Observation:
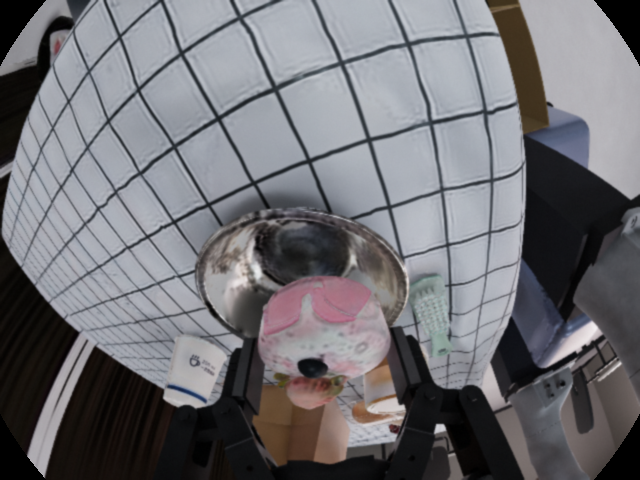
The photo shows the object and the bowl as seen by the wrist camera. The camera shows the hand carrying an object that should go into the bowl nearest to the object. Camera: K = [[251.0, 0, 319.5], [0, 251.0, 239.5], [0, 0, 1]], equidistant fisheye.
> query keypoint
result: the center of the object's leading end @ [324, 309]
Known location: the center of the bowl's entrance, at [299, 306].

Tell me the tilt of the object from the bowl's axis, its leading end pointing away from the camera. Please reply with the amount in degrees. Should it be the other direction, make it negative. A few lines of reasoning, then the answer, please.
Leading end at [324, 309]
50 mm back along its center line: [330, 390]
If it were straight, that would be at [322, 389]
The difference has a component of 1.9 px further from the camera
At about 0.68 px/mm, that's 1.9 / 0.68 = 2.8 mm
Its back end leans asin(2.8 / 50) = 3° that way, so its leading end points nearer to the camera
So: -3

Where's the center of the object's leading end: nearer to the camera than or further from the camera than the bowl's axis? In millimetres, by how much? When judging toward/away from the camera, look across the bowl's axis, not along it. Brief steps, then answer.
Leading end at [324, 309], bowl at [299, 306]
Gap along the axis ≈ 3.7 mm
Pushed straight in, it lands at [324, 305]
Its miss has a component of 2.7 px nearer to the camera
Scale that way ≈ 1.02 px/mm
Offset = 2.7 / 1.02 = 2.6 mm
So: 2.6 mm nearer

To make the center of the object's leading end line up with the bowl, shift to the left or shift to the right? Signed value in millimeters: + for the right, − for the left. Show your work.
Leading end at [324, 309], bowl at [299, 306]
Gap along the axis ≈ 3.7 mm
Pushed straight in, it lands at [324, 305]
Its miss has a component of 25.1 px to the right
Scale that way ≈ 1.64 px/mm
Offset = 25.1 / 1.64 = 15.3 mm
So: -15.3
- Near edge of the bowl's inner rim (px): [300, 216]
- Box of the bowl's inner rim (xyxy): [200, 217, 402, 353]
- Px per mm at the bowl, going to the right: 1.6
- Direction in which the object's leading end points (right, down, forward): [-0.05, -0.64, 0.77]
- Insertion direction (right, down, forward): [0.03, -0.59, 0.81]
